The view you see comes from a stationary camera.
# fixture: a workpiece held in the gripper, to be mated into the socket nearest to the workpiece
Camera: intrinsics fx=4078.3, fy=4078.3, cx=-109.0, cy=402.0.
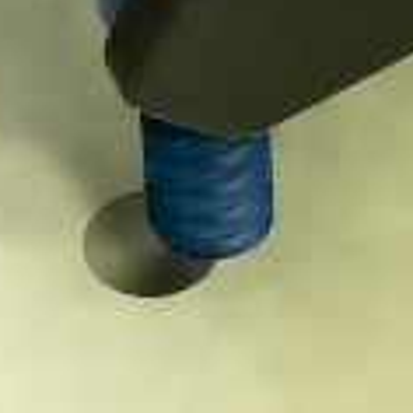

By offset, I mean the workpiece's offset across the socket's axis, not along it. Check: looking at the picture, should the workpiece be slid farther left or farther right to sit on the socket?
Farther left
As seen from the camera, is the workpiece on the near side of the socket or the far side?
near
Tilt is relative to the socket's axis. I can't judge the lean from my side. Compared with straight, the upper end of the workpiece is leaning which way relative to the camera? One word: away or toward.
away
